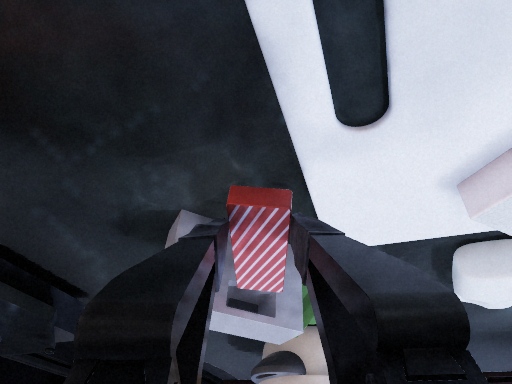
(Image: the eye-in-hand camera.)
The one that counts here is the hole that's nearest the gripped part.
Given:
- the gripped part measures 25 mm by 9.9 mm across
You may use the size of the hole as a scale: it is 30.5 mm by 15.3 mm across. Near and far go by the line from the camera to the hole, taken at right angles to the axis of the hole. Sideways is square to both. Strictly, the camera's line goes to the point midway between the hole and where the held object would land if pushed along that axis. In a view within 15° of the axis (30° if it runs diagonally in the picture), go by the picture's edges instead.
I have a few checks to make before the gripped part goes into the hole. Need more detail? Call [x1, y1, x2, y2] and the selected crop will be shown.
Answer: [190, 134, 440, 384]
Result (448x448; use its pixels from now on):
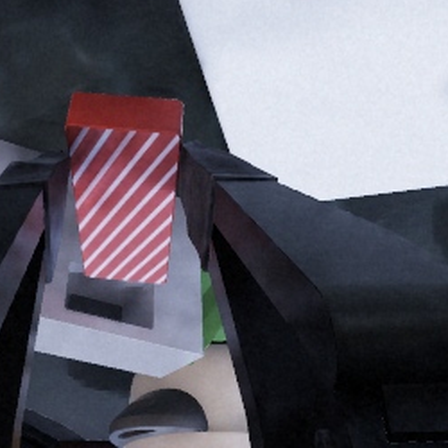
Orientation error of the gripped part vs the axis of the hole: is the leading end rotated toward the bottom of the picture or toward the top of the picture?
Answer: Down
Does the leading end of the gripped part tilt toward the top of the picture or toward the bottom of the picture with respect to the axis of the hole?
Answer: Down
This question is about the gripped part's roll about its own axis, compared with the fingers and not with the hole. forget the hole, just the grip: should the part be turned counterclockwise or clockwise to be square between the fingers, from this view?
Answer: counterclockwise
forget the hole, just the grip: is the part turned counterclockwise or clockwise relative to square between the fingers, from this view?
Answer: clockwise
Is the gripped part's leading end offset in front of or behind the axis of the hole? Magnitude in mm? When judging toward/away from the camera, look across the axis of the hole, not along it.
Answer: Behind, 3.9 mm
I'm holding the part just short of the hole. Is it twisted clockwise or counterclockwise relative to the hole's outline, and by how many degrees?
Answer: Clockwise, 3 degrees.
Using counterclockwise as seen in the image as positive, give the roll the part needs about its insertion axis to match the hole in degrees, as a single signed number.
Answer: 3
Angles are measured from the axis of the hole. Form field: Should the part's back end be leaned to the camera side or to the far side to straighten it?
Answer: The back end should be leaned 20° to the far side.
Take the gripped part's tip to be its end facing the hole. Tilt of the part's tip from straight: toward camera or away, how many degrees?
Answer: Away, 20°
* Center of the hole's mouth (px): (111,295)
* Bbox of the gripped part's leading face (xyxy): [84, 247, 168, 285]
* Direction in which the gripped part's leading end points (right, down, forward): [0.02, 0.64, 0.77]
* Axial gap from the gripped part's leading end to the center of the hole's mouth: 10.4 mm
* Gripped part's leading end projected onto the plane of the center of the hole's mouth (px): (111,278)
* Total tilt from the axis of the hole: 28°
